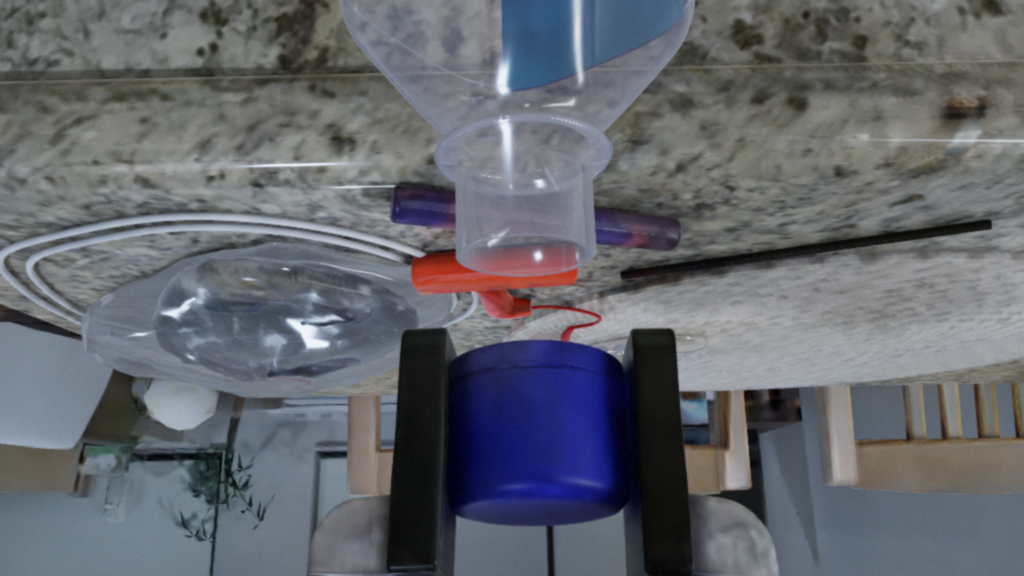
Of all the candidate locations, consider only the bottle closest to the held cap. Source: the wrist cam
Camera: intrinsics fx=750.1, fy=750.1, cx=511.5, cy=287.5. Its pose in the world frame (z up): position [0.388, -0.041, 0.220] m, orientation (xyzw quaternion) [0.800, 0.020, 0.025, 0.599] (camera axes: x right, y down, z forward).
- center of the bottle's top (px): (526, 256)
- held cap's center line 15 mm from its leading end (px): (535, 460)
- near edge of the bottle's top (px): (525, 231)
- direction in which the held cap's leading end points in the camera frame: [-0.01, -0.89, 0.45]
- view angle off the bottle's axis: 71°
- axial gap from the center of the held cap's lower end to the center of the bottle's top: 21.1 mm
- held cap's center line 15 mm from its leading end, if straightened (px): (536, 462)
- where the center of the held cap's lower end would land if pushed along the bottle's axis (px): (530, 257)
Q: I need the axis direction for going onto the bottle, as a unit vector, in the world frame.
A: [0.00, 0.00, -1.00]
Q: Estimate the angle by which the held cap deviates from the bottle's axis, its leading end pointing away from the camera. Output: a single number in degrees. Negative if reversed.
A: 11
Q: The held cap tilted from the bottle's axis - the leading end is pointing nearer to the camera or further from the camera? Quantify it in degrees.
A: 11° further
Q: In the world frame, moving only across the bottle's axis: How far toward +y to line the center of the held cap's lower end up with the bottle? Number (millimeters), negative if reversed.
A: 0.4
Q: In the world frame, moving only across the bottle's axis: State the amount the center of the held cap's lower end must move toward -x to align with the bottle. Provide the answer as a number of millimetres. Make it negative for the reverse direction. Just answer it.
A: 0.9
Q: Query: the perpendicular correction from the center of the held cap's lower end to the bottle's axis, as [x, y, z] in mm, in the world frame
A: [-0.9, 0.4, 0.0]
